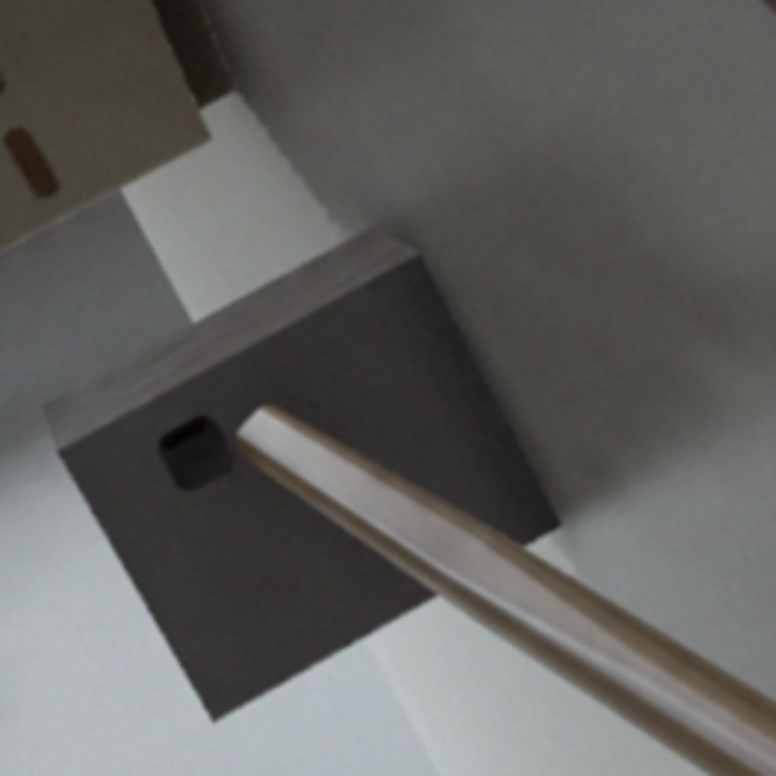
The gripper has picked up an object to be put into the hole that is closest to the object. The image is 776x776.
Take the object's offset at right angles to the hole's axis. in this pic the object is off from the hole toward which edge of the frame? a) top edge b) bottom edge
a

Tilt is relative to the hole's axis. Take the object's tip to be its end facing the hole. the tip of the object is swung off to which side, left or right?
left

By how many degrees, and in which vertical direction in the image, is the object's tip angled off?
3° down

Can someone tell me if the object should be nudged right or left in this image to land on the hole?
It should be nudged left.

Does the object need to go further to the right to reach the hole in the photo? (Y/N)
N

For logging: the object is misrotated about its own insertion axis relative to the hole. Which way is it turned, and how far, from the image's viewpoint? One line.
counterclockwise 16 degrees

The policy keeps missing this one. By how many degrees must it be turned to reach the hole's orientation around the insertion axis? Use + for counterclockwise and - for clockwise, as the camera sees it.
-16°
